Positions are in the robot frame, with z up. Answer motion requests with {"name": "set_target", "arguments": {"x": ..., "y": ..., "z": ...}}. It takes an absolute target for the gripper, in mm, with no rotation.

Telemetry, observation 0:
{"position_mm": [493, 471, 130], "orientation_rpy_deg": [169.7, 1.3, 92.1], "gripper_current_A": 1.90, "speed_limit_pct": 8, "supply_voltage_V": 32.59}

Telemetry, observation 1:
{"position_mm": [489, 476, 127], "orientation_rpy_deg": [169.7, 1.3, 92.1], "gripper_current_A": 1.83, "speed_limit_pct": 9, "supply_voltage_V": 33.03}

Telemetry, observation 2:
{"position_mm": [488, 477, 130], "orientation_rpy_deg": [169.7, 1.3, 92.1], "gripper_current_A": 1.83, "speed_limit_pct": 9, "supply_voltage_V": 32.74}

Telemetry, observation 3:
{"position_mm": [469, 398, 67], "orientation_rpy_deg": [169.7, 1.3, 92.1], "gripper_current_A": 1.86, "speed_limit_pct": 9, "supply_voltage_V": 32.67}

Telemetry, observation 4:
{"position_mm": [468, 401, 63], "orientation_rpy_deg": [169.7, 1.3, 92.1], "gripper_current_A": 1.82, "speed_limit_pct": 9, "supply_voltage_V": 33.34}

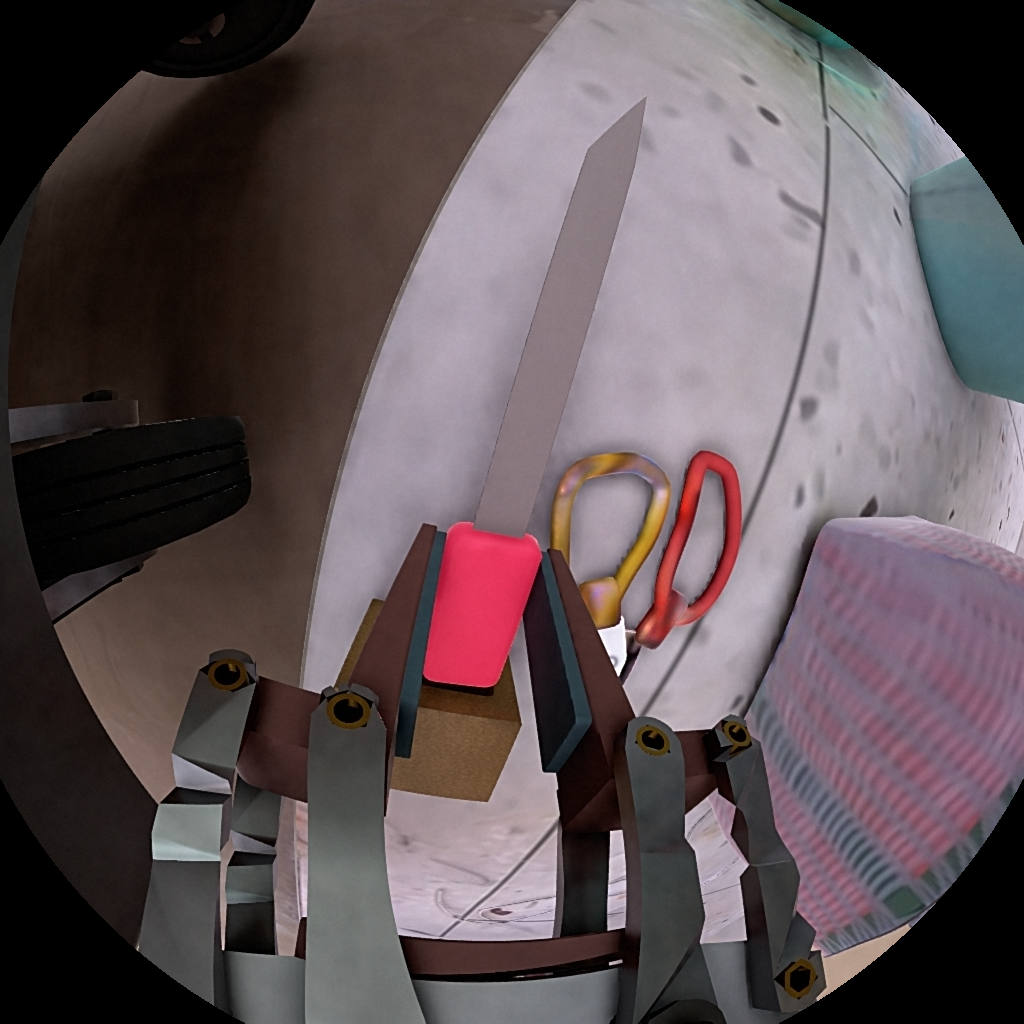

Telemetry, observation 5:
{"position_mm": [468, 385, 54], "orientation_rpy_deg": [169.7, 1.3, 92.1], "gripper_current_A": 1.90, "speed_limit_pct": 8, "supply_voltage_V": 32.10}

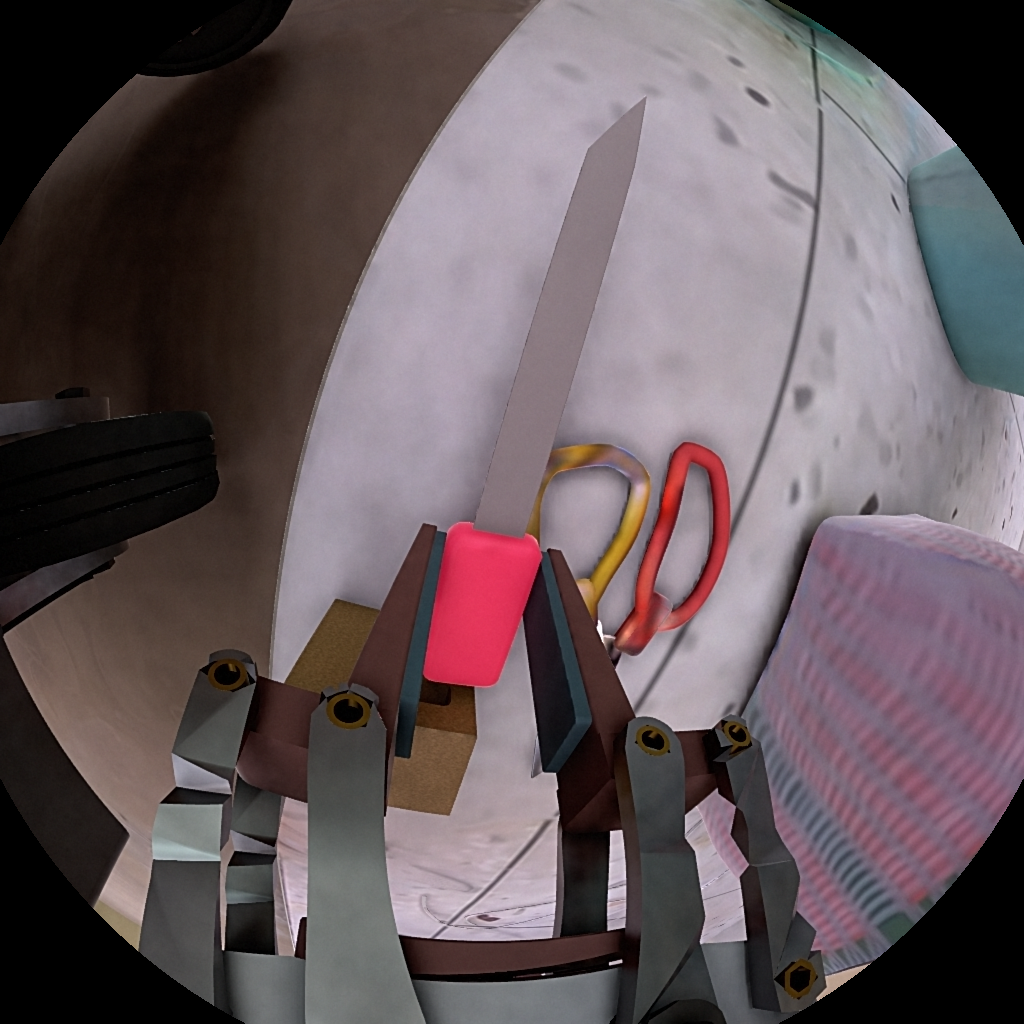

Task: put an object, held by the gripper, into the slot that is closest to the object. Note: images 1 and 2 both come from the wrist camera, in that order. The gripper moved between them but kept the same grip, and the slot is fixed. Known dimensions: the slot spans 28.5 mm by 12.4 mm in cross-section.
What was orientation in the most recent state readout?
[169.7, 1.3, 92.1]
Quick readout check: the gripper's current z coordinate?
54 mm
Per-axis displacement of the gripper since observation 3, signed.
[-1, -13, -13]
